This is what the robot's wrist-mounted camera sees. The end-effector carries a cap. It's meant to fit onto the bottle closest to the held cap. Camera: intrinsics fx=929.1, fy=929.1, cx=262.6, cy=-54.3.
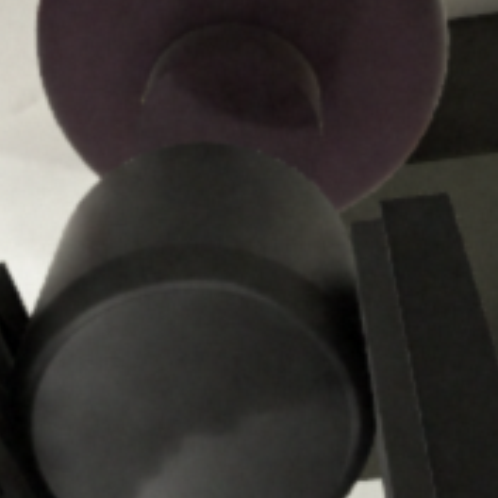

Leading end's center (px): (205, 278)
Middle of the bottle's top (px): (227, 141)
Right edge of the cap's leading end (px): (353, 296)
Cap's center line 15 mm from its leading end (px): (197, 367)
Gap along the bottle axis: 25.1 mm
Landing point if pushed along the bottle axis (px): (223, 160)
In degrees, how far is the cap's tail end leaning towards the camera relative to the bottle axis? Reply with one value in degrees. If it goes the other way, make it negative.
+5
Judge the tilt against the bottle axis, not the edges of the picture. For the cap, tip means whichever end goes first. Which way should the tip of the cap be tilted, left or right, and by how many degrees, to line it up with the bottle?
Right, 2 degrees
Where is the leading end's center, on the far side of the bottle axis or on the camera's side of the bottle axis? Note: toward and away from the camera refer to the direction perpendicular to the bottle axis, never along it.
Far side
